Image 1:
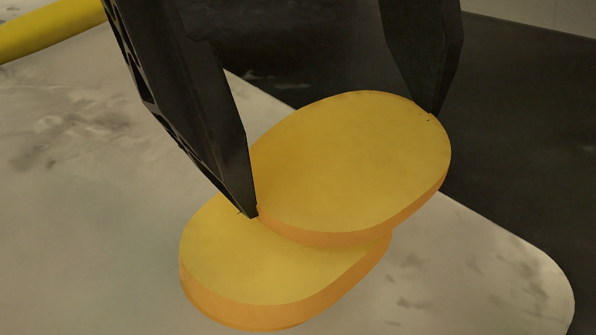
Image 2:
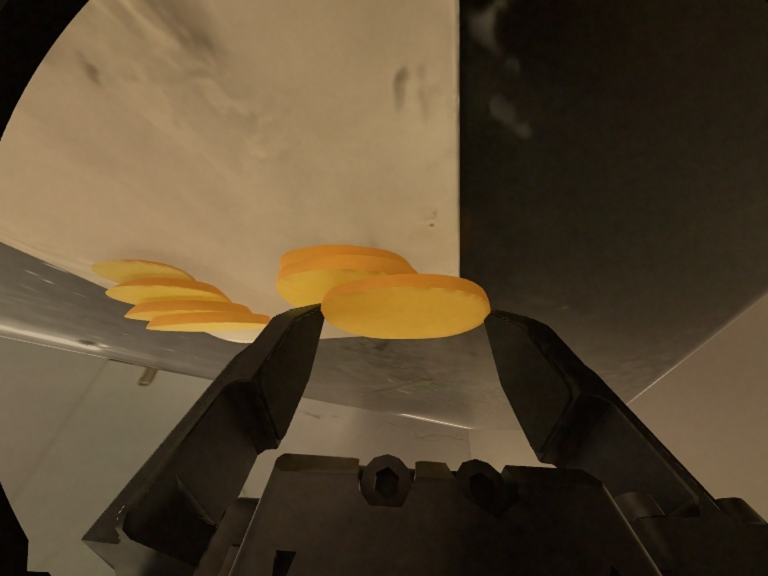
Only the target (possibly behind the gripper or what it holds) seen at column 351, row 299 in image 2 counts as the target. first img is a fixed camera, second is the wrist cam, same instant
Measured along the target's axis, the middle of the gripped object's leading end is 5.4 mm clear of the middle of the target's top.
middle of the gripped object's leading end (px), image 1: (349, 166)
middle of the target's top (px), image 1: (292, 219)
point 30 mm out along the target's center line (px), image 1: (294, 152)
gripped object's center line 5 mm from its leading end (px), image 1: (350, 155)
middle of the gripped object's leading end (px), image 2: (403, 307)
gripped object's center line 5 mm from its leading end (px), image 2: (403, 317)
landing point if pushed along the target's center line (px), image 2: (403, 297)
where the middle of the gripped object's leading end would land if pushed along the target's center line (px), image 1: (347, 177)
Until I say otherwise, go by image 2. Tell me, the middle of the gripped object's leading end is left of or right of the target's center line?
right
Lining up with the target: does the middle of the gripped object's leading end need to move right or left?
left
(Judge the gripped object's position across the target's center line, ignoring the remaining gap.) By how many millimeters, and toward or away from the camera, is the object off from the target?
5.6 mm toward the camera.
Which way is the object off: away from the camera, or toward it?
toward
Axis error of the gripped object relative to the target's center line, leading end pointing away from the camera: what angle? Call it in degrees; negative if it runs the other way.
-0.5
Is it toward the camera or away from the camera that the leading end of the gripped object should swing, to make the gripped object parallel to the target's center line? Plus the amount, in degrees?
away, 0.5 degrees
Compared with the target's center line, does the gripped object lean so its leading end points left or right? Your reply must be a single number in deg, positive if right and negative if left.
-1.1
